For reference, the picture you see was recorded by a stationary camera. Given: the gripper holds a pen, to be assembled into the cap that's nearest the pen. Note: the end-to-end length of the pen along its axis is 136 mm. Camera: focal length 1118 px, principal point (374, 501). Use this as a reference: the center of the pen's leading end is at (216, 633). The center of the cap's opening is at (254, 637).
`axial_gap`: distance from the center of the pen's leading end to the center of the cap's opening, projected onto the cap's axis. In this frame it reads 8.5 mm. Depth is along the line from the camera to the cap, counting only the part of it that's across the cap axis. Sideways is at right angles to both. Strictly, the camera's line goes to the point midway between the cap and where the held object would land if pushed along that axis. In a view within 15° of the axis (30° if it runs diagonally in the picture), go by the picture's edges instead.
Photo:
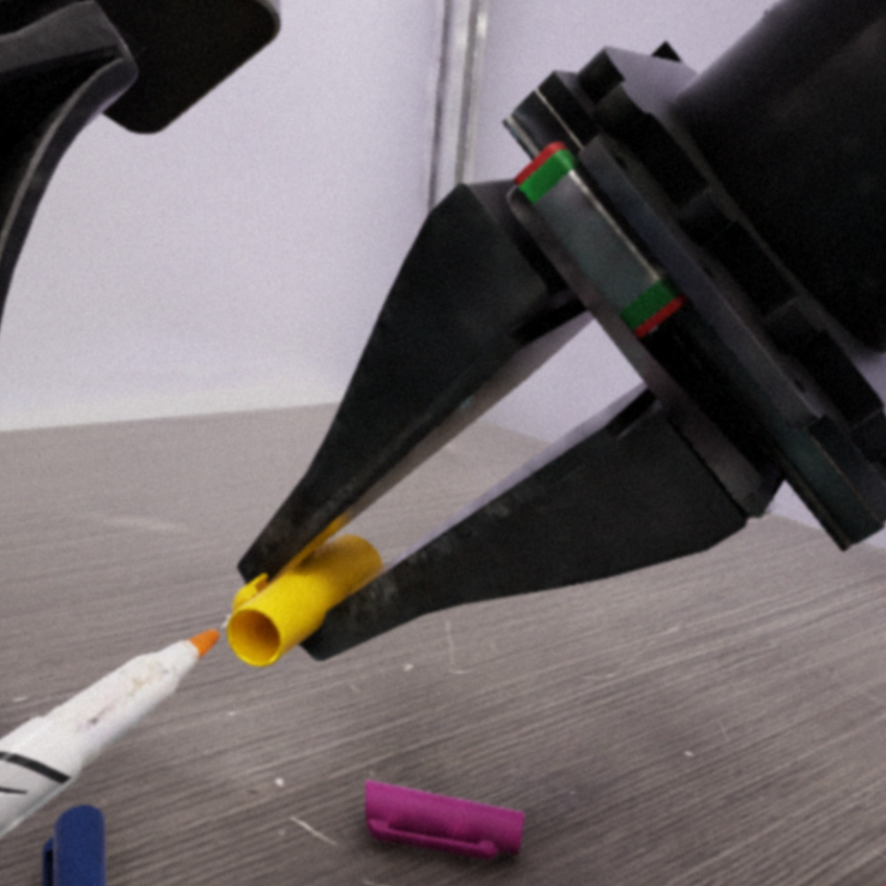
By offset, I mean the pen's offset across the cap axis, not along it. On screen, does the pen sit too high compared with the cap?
Yes

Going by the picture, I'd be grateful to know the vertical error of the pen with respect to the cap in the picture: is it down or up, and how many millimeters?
Up, 4 mm

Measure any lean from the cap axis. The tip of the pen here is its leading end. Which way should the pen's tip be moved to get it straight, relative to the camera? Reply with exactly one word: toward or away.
away

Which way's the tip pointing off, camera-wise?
Toward the camera.
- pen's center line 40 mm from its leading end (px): (32, 764)
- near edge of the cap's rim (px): (272, 623)
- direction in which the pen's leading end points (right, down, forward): [0.48, -0.33, 0.81]
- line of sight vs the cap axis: 36 deg
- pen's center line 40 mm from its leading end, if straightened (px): (55, 746)
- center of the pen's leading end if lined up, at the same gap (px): (228, 656)
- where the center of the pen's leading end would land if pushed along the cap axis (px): (242, 614)
